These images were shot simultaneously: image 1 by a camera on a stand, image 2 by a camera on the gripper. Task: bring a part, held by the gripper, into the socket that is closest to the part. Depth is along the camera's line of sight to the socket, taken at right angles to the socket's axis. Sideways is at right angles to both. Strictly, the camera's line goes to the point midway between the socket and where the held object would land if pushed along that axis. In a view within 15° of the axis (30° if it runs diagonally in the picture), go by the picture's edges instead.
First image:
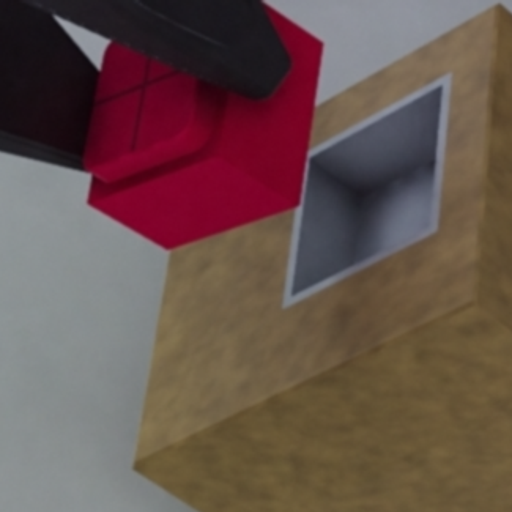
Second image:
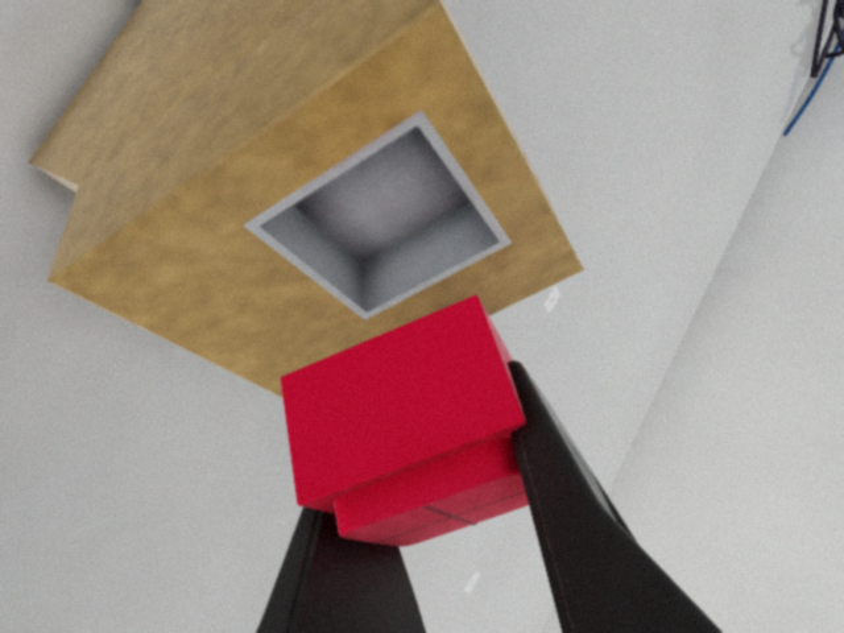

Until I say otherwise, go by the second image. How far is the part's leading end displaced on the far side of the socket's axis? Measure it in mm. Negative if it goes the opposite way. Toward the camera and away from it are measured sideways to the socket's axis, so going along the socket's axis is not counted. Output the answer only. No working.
+7.3
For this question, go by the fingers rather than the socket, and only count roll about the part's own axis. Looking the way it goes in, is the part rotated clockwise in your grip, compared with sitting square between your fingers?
Yes
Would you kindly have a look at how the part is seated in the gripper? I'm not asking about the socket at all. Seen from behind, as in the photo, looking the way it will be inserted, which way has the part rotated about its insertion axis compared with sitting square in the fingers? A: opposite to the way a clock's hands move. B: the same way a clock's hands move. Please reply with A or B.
B
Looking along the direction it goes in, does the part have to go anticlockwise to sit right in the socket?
Yes
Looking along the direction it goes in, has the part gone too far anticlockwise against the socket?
No
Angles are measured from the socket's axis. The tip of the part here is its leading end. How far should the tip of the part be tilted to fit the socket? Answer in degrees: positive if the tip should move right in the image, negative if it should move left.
+4°
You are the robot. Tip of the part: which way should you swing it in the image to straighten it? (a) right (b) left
a
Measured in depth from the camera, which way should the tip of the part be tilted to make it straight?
Away from the camera
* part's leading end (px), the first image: [245, 147]
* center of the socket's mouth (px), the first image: [366, 190]
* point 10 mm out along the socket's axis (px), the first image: [328, 160]
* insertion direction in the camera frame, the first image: [0.70, 0.50, 0.51]
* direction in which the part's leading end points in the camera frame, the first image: [0.69, 0.40, 0.60]
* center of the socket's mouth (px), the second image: [387, 234]
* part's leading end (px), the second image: [413, 372]
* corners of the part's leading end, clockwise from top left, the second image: [279, 376], [476, 293], [518, 369], [368, 428]
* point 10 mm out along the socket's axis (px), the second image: [395, 273]
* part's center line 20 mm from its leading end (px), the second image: [445, 489]
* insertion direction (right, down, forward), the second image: [-0.17, -0.78, 0.60]
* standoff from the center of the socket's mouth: 26.2 mm
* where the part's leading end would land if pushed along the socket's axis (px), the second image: [391, 261]
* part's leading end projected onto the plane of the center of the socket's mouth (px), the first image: [349, 226]
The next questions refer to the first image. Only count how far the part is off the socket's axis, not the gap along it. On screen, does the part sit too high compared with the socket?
No
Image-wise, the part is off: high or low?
Low
